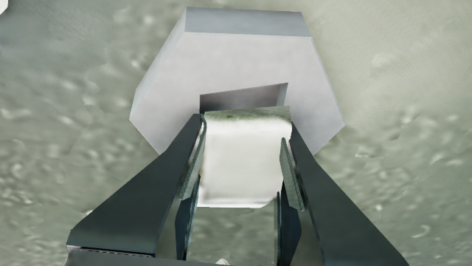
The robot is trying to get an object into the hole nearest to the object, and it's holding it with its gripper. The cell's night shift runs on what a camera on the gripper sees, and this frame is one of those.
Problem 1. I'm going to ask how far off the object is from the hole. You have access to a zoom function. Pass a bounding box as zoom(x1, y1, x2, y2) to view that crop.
zoom(160, 70, 310, 220)
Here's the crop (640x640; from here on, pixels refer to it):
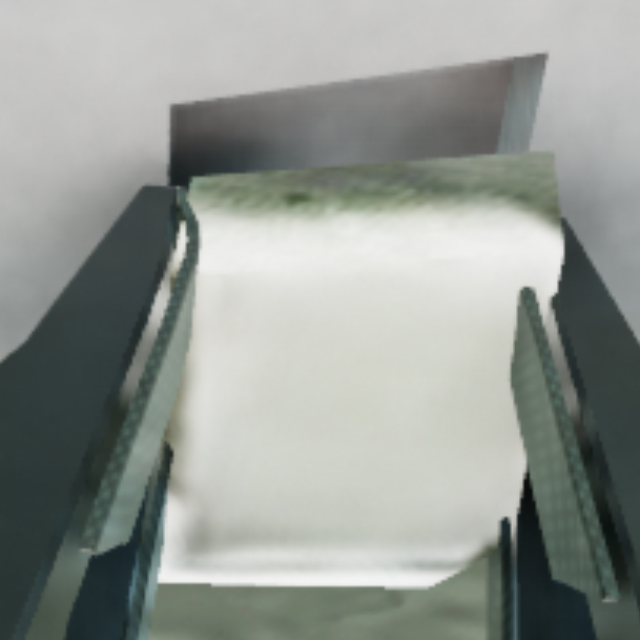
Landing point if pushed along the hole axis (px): (345, 225)
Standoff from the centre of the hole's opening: 12.6 mm
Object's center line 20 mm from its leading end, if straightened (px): (370, 455)
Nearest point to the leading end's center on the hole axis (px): (352, 304)
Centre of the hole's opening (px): (343, 223)
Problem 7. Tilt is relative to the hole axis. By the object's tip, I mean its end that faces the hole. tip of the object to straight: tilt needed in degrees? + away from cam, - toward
-5°
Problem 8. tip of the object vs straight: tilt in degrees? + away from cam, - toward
+5°
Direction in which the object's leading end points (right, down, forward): [0.06, -0.58, 0.81]
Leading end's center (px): (354, 306)
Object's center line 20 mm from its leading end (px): (344, 442)
